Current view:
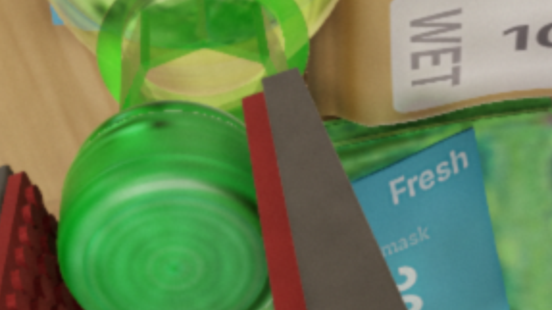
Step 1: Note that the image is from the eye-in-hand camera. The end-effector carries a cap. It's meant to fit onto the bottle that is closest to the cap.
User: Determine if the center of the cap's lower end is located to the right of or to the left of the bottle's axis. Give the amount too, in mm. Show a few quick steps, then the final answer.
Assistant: Leading end at [170, 183], bottle at [206, 110]
Gap along the axis ≈ 7.3 mm
Pushed straight on, it lands at [169, 149]
Its miss has a component of 38.8 px left
Scale that way ≈ 7.02 px/mm
Offset = 38.8 / 7.02 = 5.5 mm
Final answer: Left, 5.5 mm
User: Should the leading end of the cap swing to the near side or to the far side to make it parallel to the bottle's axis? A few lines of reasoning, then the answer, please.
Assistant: If it were straight, the cap would be seen about 43° from end-on
It's seen about 37° from end-on
Its tail end leans 43 - 37 = 6° to the near side, so its leading end points to the far side
Final answer: Near side
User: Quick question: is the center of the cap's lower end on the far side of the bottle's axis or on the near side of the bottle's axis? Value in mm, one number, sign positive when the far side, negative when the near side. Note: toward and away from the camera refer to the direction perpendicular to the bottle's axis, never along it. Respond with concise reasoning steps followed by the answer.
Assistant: Leading end at [170, 183], bottle at [206, 110]
Gap along the axis ≈ 7.3 mm
Pushed straight on, it lands at [169, 149]
Its miss has a component of 36.6 px to the far side
Scale that way ≈ 5.39 px/mm
Offset = 36.6 / 5.39 = 6.8 mm
Final answer: 6.8
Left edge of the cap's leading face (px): [70, 188]
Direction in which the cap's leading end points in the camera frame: [0.02, -0.51, 0.86]
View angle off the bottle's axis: 39°
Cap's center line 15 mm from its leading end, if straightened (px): [172, 265]
